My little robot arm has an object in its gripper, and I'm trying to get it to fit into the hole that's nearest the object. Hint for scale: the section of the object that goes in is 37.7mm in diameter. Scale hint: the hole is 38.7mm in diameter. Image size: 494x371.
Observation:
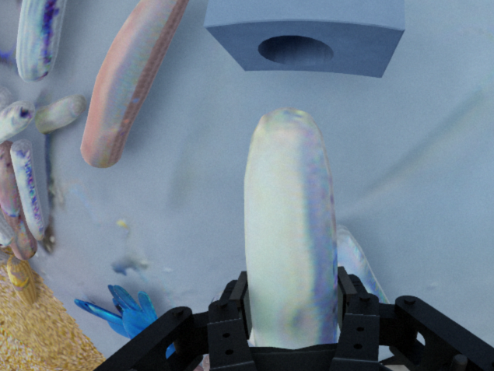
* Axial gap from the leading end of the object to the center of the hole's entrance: 34 mm
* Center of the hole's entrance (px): [295, 52]
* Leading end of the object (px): [285, 110]
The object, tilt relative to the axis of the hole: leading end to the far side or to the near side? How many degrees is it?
Far side, 6 degrees
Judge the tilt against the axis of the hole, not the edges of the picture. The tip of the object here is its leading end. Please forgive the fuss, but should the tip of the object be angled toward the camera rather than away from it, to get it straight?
Yes
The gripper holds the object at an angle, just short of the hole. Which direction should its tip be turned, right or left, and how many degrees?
Right, 7 degrees
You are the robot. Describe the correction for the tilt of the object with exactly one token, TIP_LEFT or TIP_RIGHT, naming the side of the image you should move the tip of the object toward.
TIP_RIGHT
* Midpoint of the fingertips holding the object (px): [293, 288]
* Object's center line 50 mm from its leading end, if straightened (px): [277, 208]
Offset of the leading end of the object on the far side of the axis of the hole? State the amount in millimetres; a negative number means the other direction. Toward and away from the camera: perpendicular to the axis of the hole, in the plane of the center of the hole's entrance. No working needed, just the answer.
0
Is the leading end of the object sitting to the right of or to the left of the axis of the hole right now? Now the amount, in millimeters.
Left, 2 mm
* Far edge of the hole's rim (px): [294, 65]
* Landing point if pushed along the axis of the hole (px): [291, 51]
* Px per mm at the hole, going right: 2.0
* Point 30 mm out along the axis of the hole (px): [290, 104]
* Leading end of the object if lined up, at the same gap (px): [290, 111]
